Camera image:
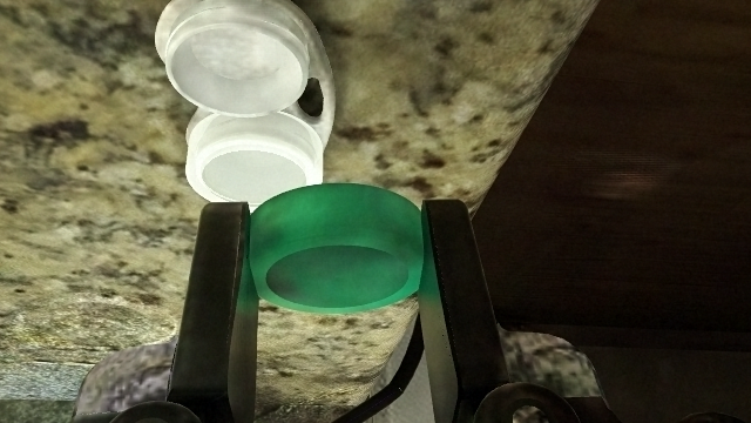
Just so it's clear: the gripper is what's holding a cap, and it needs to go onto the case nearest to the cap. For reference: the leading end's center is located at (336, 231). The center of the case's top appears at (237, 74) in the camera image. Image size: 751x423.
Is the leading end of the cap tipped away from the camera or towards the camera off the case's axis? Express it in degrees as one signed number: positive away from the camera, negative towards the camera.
1
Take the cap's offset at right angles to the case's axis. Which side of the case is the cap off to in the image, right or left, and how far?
Right, 18.8 mm
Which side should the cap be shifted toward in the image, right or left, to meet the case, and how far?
Left, 18.8 mm
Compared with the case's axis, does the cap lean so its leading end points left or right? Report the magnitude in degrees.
left, 1°
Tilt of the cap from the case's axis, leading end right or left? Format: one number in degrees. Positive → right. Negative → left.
-1
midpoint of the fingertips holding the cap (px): (336, 238)
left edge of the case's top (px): (164, 70)
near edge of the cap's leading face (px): (344, 181)
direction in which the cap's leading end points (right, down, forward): [-0.05, -0.86, 0.51]
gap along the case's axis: 3.30 cm
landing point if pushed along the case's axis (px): (336, 81)
